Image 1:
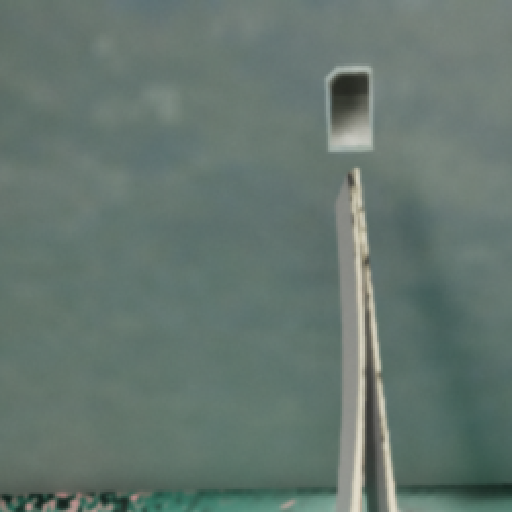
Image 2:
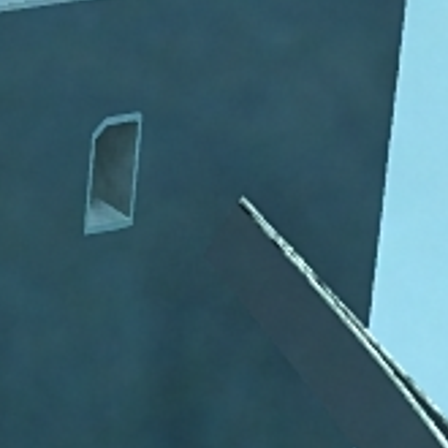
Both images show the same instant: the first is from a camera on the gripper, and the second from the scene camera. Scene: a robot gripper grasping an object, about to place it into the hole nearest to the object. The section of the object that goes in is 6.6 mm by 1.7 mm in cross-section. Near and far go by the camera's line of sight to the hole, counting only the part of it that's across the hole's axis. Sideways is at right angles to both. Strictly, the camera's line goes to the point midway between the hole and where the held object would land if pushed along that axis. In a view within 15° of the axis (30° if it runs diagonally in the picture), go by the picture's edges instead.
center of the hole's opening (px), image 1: (349, 109)
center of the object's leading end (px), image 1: (347, 184)
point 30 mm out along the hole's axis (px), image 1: (349, 279)
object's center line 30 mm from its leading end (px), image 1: (356, 454)
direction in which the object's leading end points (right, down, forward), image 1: [-0.04, -0.92, 0.40]
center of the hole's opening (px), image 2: (113, 173)
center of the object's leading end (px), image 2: (222, 223)
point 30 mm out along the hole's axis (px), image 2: (316, 299)
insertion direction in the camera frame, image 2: [-0.54, -0.37, 0.76]
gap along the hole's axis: 16.6 mm
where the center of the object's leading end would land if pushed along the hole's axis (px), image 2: (113, 156)
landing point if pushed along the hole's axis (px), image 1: (347, 96)
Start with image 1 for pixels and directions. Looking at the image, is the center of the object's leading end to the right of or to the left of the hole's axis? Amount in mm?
left, 0.2 mm
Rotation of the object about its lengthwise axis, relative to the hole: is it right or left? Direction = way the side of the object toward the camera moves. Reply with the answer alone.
right
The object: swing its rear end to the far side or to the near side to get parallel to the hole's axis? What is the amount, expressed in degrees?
near side, 21 deg
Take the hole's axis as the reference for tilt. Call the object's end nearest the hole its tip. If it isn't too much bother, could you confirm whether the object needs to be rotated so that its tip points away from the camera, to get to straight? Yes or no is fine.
Yes
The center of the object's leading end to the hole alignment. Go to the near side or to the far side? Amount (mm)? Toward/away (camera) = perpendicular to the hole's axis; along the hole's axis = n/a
far side, 1.6 mm
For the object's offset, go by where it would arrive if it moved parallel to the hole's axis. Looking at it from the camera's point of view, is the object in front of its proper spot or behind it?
front
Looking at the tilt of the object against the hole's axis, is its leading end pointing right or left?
left
